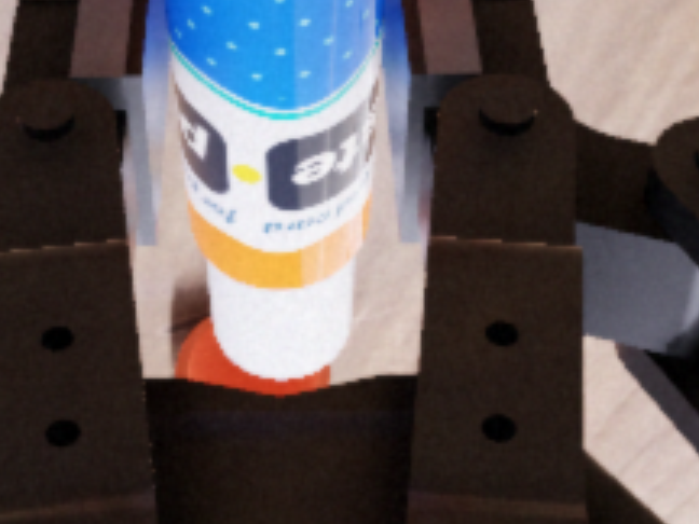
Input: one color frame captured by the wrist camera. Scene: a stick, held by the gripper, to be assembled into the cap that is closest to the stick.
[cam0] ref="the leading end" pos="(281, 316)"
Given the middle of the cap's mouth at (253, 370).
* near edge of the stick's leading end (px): (277, 379)
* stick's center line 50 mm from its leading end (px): (277, 136)
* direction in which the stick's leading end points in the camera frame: [0.01, 0.44, 0.90]
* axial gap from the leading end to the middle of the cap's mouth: 24.0 mm
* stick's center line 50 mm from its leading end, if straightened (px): (301, 113)
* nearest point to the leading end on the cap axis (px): (258, 294)
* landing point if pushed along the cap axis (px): (274, 391)

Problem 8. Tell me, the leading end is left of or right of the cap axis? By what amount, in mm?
right, 3.7 mm

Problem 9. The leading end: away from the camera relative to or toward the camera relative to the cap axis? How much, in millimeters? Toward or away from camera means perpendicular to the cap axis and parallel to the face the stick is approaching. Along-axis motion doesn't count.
toward, 3.5 mm

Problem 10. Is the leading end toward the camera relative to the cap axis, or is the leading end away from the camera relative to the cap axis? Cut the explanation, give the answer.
toward

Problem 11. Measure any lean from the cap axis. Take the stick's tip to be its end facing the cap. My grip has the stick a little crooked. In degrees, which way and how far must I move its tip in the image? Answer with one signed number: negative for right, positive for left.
3°

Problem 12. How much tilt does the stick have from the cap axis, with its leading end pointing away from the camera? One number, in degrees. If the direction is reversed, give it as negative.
+4

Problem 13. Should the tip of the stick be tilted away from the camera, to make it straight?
No
